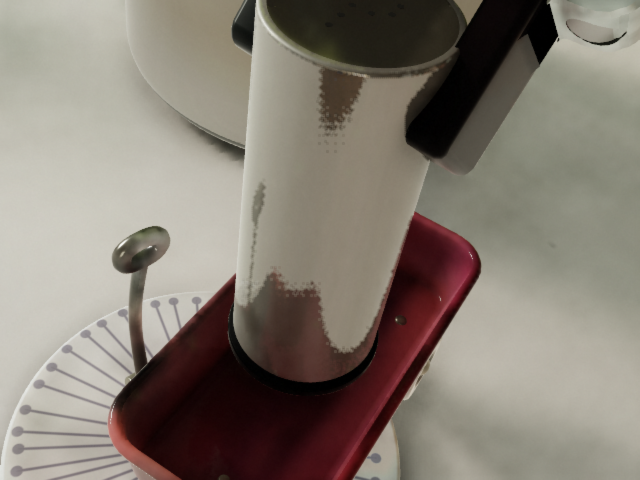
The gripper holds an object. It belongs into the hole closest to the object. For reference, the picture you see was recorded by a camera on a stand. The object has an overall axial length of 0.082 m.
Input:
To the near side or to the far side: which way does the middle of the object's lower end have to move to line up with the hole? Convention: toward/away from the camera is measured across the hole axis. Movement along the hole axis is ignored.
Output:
far side
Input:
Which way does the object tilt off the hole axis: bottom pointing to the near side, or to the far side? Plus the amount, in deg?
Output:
far side, 1°
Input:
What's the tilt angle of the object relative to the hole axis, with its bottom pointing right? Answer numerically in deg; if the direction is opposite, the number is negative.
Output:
+1
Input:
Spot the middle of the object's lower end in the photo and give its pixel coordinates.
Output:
(302, 331)
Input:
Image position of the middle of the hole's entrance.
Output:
(319, 326)
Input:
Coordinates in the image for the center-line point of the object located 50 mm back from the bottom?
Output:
(333, 169)
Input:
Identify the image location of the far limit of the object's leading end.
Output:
(316, 275)
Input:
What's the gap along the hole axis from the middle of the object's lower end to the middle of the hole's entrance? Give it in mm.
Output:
3 mm
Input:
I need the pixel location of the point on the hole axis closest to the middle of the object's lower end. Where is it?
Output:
(321, 318)
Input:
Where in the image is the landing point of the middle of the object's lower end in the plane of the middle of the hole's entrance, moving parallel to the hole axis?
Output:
(301, 340)
